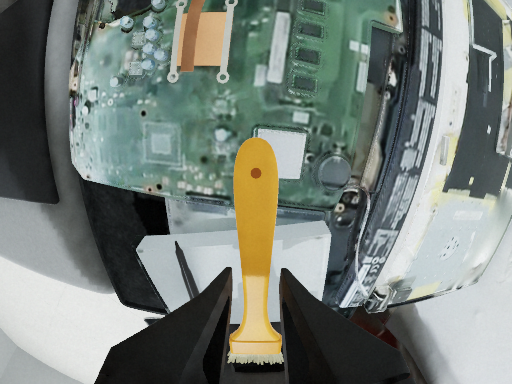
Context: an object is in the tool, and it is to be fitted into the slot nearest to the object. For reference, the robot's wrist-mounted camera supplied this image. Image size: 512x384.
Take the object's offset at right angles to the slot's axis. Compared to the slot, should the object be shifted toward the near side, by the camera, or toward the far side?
Toward the near side, 2.0 mm.
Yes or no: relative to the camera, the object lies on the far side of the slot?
Yes
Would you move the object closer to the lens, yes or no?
Yes
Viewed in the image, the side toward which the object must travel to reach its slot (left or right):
Right
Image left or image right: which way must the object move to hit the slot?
Image right
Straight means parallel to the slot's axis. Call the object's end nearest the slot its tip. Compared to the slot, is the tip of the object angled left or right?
Left.
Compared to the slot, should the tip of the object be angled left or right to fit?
Right.
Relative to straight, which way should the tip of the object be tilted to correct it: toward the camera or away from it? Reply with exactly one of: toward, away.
away
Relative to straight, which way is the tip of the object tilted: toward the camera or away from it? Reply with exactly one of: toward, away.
toward
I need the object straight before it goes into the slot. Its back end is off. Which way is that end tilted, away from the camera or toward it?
Away from the camera.
